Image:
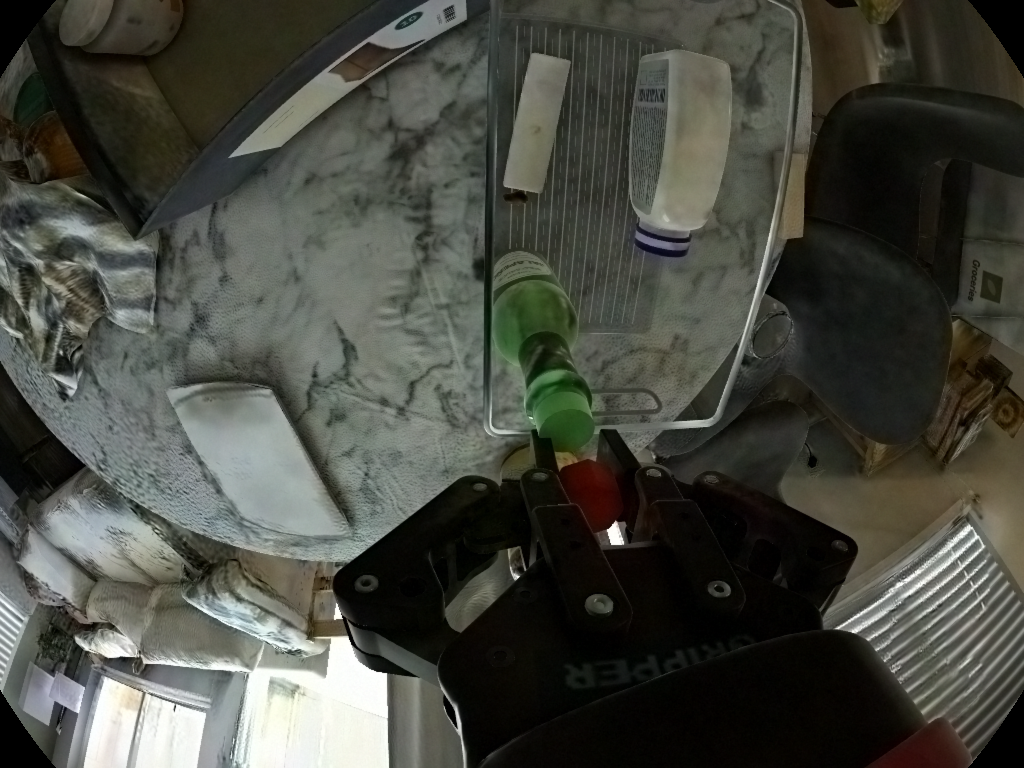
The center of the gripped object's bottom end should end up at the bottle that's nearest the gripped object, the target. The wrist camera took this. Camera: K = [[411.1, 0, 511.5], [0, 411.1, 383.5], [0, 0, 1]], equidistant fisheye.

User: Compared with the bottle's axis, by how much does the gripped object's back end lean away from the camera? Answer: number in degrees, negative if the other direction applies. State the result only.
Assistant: -12
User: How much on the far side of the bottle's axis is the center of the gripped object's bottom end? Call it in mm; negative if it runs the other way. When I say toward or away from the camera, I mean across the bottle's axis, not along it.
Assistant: 9
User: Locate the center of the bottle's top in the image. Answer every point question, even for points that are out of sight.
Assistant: x=567, y=431
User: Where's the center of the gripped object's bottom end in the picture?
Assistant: x=583, y=487
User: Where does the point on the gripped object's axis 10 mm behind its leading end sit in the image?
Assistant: x=588, y=505
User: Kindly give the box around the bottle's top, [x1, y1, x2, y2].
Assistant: [539, 409, 595, 453]
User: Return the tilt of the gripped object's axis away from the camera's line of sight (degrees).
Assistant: 39°
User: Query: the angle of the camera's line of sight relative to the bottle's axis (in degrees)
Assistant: 43°
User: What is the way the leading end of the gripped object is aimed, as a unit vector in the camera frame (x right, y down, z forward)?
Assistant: [-0.02, -0.39, 0.92]
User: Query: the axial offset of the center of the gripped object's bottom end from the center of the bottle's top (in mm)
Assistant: 21 mm
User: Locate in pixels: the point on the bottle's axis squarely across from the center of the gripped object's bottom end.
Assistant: x=579, y=471
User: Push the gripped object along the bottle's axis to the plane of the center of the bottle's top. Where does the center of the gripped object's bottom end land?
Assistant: x=572, y=448
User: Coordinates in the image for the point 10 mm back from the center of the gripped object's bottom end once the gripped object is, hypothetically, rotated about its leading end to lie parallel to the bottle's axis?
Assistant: x=590, y=509
